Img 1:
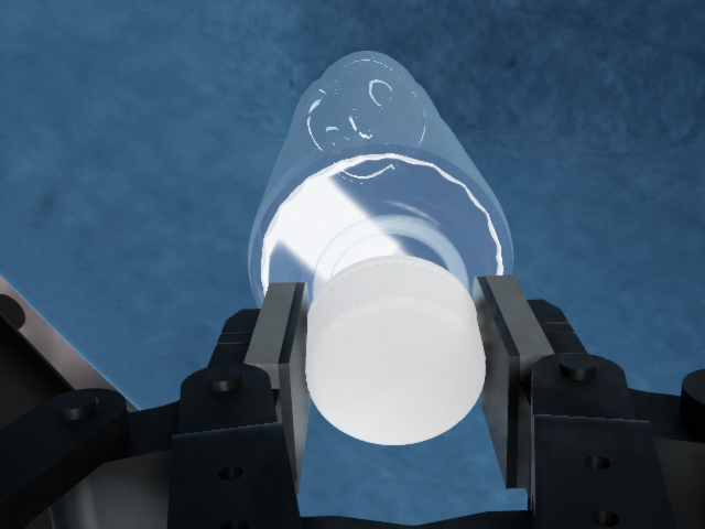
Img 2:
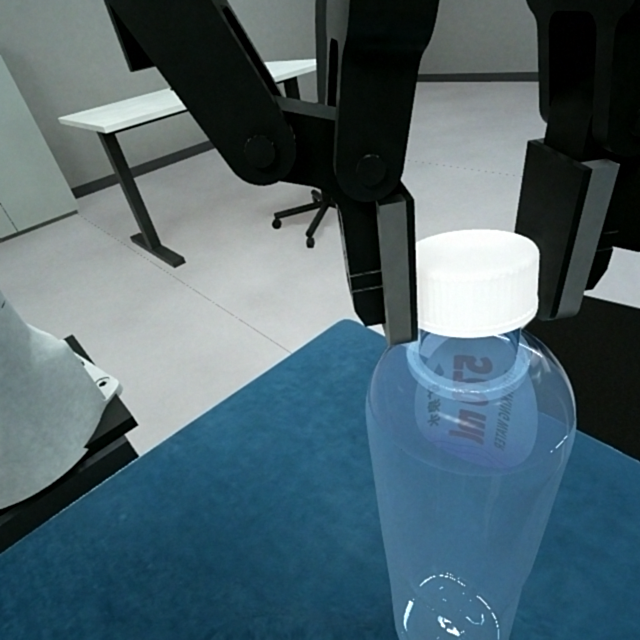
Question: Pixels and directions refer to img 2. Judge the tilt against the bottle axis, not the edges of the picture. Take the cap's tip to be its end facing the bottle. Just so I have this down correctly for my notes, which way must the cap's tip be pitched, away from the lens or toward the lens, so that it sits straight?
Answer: Away

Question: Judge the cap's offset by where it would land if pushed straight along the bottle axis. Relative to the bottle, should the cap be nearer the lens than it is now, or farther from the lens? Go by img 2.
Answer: Nearer

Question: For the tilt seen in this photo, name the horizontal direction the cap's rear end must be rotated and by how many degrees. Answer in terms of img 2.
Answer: Right, 4°

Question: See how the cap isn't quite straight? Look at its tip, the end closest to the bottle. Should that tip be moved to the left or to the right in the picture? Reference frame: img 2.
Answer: Left

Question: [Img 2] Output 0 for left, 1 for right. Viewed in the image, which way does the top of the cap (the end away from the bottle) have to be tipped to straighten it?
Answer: 1
